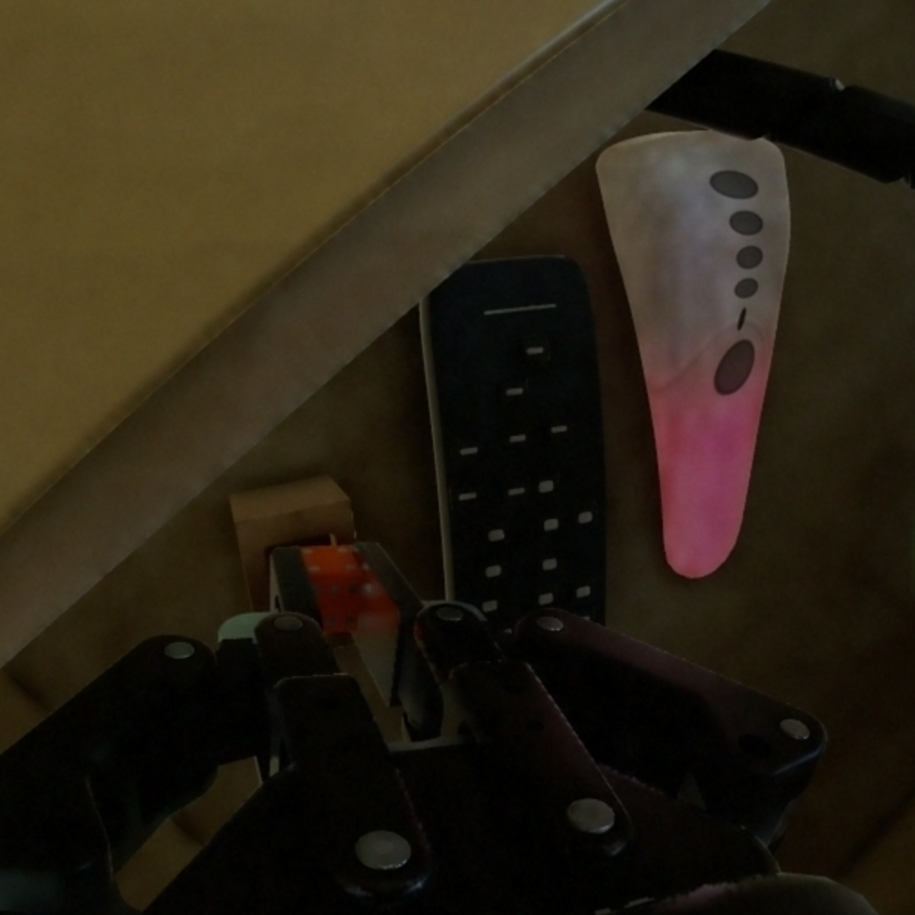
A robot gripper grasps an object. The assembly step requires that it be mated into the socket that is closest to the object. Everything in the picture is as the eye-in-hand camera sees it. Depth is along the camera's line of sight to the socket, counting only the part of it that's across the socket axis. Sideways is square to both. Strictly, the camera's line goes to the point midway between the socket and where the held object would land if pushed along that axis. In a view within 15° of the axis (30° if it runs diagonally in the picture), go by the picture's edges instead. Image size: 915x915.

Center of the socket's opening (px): [304, 573]
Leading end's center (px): [320, 572]
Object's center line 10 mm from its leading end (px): [328, 593]
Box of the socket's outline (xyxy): [262, 532, 344, 614]
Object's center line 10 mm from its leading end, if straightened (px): [327, 587]
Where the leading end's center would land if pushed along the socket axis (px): [317, 567]
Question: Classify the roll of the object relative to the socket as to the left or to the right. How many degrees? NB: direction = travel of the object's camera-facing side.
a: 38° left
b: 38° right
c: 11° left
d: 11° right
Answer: d
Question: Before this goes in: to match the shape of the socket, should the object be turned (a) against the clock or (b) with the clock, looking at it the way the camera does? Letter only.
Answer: a
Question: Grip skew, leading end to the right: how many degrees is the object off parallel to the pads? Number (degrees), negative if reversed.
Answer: 0
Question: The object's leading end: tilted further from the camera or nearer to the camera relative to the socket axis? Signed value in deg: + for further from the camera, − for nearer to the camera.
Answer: -9
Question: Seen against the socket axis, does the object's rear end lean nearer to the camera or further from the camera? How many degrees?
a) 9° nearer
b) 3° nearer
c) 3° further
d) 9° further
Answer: d
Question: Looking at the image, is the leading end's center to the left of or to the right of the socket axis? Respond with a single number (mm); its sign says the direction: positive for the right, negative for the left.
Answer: 3
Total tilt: 10°
